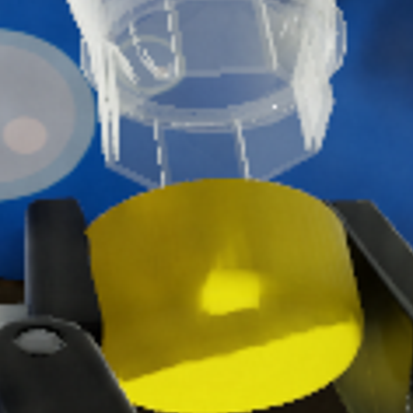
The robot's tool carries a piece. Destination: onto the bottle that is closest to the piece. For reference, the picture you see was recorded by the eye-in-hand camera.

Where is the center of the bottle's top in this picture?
[216, 135]
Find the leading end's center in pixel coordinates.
[207, 253]
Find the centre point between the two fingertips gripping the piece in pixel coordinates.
[195, 257]
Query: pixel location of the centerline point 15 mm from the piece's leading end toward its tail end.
[223, 355]
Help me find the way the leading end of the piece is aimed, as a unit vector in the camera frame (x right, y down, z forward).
[-0.04, -0.80, 0.60]
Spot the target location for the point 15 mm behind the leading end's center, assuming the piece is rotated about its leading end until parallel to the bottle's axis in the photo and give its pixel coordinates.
[224, 358]
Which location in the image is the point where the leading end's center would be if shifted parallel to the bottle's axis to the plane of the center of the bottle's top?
[196, 177]
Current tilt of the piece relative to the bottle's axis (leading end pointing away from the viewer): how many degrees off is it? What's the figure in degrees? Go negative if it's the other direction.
3
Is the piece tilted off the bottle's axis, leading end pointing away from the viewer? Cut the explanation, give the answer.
Yes
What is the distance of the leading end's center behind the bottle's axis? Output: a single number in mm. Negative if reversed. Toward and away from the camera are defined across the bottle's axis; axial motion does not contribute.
9
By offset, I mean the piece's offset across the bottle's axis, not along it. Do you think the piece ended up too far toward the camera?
No
